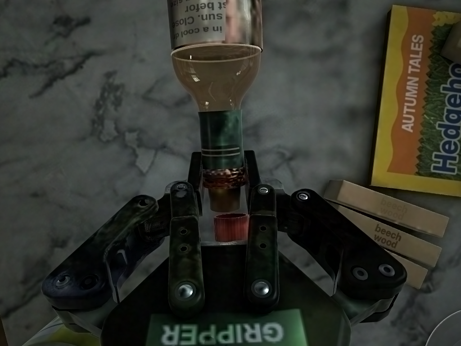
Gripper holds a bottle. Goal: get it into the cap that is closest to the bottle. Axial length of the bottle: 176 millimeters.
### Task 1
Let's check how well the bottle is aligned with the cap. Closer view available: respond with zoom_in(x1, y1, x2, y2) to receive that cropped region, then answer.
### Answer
zoom_in(160, 100, 300, 240)
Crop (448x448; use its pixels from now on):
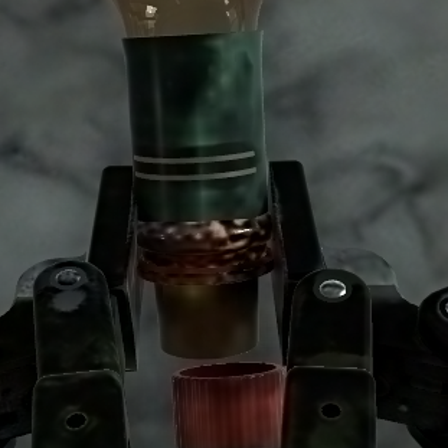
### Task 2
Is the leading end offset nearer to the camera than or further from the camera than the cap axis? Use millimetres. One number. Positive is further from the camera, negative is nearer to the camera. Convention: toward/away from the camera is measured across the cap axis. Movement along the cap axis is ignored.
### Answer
-12.0
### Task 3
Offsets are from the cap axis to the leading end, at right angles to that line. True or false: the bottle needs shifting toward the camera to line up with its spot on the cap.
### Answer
False
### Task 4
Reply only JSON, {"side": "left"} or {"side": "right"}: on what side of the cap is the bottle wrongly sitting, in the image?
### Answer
{"side": "left"}
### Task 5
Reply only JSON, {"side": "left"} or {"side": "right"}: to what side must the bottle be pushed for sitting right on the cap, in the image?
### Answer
{"side": "right"}
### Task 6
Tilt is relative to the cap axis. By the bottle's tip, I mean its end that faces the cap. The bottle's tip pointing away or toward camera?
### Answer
away
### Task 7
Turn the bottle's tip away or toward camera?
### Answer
toward
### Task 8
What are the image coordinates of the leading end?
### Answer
(209, 343)
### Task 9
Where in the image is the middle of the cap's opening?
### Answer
(227, 370)
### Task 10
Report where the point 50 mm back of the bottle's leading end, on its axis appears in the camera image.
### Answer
(195, 83)
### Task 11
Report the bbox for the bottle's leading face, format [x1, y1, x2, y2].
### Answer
[160, 328, 258, 360]
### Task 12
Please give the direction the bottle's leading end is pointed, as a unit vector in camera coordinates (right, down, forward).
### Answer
[0.05, 0.98, 0.21]
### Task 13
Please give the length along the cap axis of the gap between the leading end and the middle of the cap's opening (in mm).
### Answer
7.1 mm
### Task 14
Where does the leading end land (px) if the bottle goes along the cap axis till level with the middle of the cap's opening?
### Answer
(211, 380)
